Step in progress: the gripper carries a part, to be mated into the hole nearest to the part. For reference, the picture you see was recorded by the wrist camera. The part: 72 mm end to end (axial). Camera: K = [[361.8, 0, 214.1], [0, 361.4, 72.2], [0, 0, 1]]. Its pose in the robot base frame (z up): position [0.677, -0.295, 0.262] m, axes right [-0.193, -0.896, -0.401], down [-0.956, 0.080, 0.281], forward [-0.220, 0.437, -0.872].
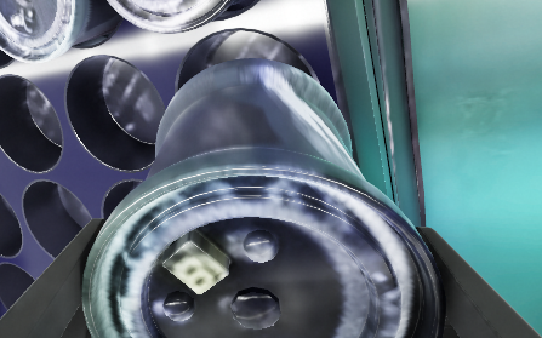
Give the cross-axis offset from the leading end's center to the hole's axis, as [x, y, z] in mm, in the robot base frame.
[4.3, 14.9, 0.0]
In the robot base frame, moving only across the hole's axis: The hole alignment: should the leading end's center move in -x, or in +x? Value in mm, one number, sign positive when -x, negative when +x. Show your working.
Move right ≈ -15.5 mm, along [-0.21, -0.98, 0.00]
Move down in the image ≈ -1.0 mm, along [-0.98, 0.21, 0.00]
x: -15.5 × -0.21 + -1.0 × -0.98 = 4.2 mm
Answer: -4.2
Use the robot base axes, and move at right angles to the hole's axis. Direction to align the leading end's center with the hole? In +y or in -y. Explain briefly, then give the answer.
Move right ≈ -15.5 mm, along [-0.21, -0.98, 0.00]
Move down in the image ≈ -1.0 mm, along [-0.98, 0.21, 0.00]
y: -15.5 × -0.98 + -1.0 × 0.21 = 15.0 mm
Answer: +y
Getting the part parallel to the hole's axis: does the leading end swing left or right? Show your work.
Leading end at (250, 144)
50 mm back along its center line: (253, 240)
If it were straight, that would be at (192, 229)
The difference has a component of 60.2 px right
At about 3.69 px/mm, that's 60.2 / 3.69 = 16.3 mm
Its rear end leans asin(16.3 / 50) = 19° that way, so its leading end points left
Answer: right
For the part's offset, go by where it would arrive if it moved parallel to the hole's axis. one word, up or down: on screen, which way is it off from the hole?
down
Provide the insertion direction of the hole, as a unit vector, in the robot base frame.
[0.00, 0.00, -1.00]
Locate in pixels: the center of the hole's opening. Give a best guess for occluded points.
(243, 103)
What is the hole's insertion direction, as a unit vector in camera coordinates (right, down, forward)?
[0.40, -0.28, 0.87]
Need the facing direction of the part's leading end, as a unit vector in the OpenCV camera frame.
[0.08, -0.30, 0.95]
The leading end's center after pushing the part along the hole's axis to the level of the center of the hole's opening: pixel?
(274, 110)
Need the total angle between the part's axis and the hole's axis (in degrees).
19 degrees
